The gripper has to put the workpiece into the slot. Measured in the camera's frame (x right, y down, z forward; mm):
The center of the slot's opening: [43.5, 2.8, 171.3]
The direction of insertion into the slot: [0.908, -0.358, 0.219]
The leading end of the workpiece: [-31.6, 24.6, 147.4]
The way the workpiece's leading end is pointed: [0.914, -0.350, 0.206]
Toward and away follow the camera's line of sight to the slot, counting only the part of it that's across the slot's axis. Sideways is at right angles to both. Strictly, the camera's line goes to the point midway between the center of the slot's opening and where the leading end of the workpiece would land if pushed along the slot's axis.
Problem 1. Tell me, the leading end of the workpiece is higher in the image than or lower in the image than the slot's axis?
Higher

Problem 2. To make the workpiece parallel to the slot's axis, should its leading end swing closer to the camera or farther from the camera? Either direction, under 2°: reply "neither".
neither

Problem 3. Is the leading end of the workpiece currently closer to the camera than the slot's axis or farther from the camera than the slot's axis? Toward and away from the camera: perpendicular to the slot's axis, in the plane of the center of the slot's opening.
Closer

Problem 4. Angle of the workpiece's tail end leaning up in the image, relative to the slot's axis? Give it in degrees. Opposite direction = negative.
1
